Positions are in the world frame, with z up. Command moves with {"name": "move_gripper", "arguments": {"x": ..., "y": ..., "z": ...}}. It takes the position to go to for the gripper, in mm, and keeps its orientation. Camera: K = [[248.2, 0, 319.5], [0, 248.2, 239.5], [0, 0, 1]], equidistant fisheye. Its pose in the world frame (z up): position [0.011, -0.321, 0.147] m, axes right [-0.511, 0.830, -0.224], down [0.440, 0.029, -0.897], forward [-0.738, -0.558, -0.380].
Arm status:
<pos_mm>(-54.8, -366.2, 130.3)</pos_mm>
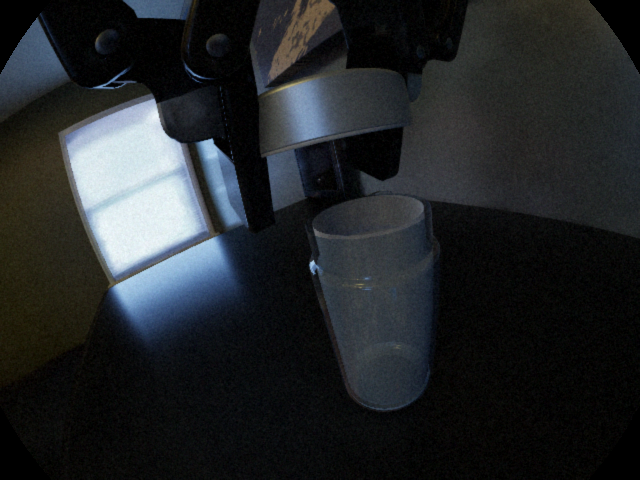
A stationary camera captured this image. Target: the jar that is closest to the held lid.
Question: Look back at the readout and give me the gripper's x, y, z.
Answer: (-54.8, -366.2, 130.3)
